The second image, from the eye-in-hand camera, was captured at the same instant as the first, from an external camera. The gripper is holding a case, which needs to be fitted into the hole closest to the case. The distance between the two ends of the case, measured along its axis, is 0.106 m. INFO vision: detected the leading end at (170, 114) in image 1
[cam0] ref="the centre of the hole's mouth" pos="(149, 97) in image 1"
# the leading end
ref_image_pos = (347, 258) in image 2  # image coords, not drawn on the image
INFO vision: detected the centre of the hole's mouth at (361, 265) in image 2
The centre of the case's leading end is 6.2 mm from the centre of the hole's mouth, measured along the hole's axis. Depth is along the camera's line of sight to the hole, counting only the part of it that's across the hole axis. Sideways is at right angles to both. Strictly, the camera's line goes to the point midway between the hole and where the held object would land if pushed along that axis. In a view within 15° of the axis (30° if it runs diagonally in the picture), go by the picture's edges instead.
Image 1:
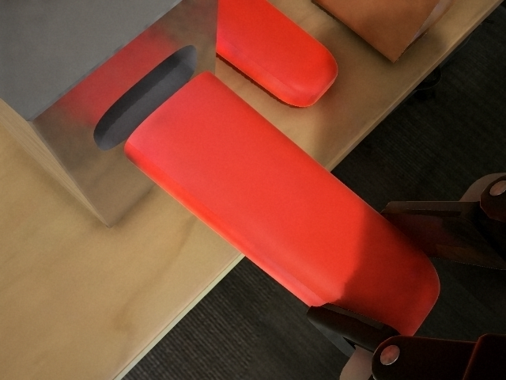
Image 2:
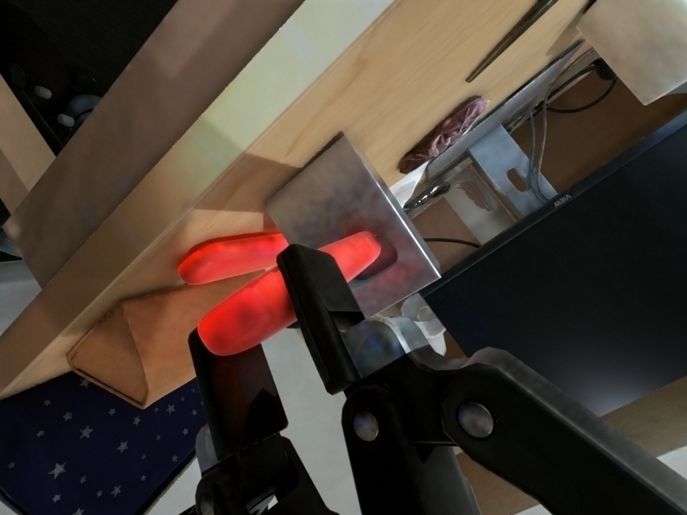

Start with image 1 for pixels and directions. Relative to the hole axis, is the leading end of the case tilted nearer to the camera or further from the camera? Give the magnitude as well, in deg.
Further, 1 degree
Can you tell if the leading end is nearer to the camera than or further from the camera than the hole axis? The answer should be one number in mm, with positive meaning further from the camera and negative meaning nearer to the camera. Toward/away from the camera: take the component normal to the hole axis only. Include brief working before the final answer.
Image 1: leading end at (170, 114), hole at (149, 97)
Image 2: leading end at (347, 258), hole at (361, 265)
Let g be the gap along the axis, d the offset away from image 1's camera, and s the offset downward in image 1
s ≈ -0.1 mm
In image 1 it looks 9.1 mm out along the axis: 0.9 g + 0.43 d = 9.1
In image 2 it looks -7.6 mm across the axis (down is positive): -0.94 d - 0.33 s = -7.6
Solving: g = 6.2 mm, d = 8.1 mm
Final answer: 8.1
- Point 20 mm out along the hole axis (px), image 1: (193, 134)
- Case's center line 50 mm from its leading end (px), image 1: (280, 205)
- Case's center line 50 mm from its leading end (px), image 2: (316, 276)
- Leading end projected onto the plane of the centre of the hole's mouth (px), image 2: (350, 257)
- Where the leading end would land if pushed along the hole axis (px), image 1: (157, 103)
